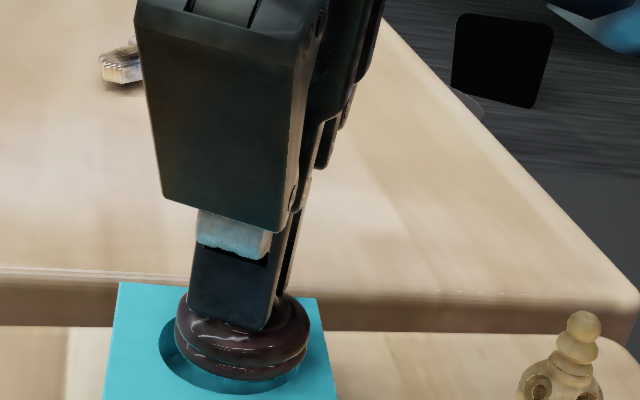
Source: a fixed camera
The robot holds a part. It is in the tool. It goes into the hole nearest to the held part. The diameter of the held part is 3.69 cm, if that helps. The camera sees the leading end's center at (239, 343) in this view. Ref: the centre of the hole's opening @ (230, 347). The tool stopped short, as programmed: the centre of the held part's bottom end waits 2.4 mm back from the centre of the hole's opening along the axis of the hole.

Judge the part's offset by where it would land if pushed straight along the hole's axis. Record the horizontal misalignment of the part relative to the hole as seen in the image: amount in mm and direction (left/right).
2.4 mm right
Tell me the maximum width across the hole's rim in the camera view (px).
143 px
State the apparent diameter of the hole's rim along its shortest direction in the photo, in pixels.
86 px
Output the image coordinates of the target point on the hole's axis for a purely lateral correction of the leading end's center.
(231, 340)
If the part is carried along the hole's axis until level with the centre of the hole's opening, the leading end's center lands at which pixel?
(238, 350)
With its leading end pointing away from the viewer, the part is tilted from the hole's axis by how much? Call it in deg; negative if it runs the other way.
0
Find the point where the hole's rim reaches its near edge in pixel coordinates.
(221, 394)
